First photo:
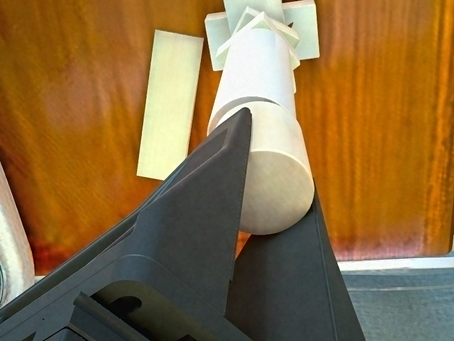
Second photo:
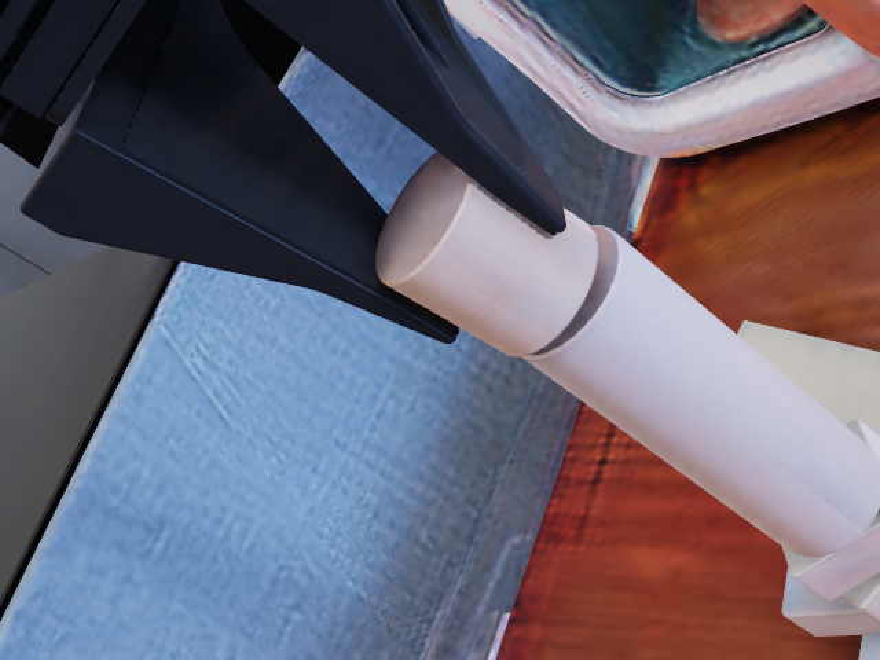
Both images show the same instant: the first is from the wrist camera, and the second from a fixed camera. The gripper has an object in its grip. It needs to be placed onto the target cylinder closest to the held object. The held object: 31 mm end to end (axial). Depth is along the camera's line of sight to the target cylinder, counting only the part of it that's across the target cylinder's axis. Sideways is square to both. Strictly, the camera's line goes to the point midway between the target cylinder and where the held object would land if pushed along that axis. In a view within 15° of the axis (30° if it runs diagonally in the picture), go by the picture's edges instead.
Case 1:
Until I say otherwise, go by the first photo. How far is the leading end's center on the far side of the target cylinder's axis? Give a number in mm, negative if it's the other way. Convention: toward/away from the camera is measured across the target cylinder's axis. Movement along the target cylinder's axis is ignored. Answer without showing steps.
-0.3
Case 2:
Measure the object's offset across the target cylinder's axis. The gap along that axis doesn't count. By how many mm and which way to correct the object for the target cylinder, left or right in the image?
1.8 mm left
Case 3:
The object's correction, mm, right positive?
-1.8 mm
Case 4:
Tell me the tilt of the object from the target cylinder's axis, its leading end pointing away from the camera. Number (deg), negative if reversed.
-4
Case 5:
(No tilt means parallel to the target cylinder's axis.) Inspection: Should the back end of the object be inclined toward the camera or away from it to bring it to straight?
The back end should be inclined 4° toward the camera.
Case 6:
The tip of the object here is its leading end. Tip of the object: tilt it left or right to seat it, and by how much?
Right by 4°
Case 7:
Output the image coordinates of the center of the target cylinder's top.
(252, 137)
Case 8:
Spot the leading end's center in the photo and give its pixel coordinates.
(257, 141)
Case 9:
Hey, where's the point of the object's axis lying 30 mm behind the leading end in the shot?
(262, 194)
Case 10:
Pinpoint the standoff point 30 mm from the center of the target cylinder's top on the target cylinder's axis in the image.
(249, 183)
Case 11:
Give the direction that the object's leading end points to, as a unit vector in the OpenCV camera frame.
[0.00, -0.54, 0.84]
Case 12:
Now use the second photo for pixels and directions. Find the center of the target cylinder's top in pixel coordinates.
(560, 289)
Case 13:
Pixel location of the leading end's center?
(547, 289)
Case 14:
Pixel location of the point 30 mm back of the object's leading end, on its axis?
(423, 214)
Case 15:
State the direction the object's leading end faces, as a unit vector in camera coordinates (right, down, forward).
[0.79, 0.44, 0.43]
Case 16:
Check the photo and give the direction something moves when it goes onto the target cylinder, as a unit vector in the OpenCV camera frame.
[0.73, 0.50, 0.47]
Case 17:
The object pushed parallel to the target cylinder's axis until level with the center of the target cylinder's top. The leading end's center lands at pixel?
(557, 297)
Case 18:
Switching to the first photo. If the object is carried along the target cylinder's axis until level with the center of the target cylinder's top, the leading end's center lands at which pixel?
(257, 137)
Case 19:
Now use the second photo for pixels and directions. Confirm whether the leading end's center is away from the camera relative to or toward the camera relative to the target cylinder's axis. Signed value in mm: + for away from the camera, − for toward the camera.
-1.0
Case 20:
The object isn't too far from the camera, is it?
No, it isn't.
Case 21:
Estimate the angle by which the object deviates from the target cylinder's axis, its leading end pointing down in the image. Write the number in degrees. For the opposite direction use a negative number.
-5
